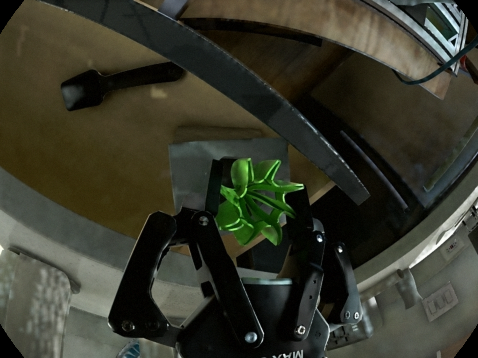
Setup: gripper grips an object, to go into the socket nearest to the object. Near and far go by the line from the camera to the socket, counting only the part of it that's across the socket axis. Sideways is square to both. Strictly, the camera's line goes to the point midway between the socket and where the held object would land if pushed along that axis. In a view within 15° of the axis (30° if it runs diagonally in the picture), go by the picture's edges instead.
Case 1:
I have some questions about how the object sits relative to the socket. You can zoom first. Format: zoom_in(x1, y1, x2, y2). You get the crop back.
zoom_in(160, 130, 270, 240)
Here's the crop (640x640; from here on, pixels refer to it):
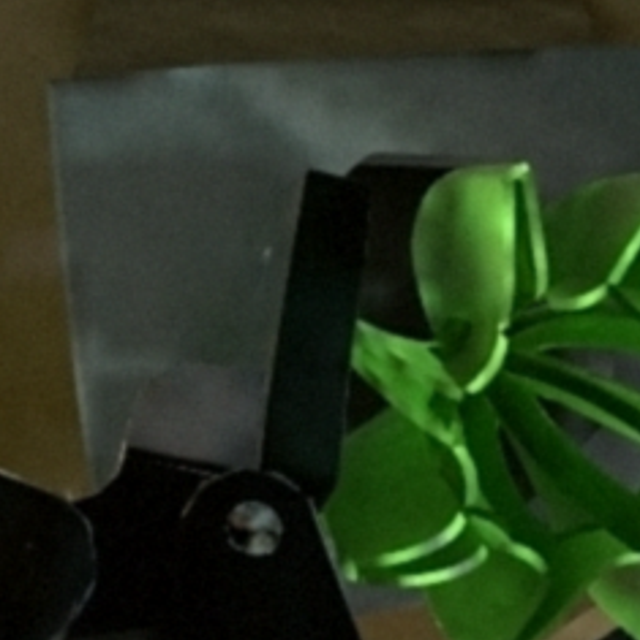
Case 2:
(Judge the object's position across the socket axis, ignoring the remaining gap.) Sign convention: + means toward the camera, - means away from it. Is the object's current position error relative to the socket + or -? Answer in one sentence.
The error is -.
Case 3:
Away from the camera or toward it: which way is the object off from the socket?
away
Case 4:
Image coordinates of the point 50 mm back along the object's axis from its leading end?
(612, 443)
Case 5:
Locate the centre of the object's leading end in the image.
(466, 358)
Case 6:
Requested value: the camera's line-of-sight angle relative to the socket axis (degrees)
18°
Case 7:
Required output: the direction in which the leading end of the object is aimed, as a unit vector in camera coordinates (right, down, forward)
[-0.30, -0.12, 0.95]
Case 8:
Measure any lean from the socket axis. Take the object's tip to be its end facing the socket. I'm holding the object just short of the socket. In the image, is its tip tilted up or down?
Up
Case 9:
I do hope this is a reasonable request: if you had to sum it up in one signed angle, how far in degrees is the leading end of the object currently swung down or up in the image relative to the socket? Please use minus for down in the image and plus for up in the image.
+4°
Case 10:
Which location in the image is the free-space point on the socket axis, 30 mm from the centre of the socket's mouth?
(513, 370)
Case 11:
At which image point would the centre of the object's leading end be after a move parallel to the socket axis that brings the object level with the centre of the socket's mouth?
(455, 353)
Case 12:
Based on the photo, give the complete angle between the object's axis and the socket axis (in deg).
4°
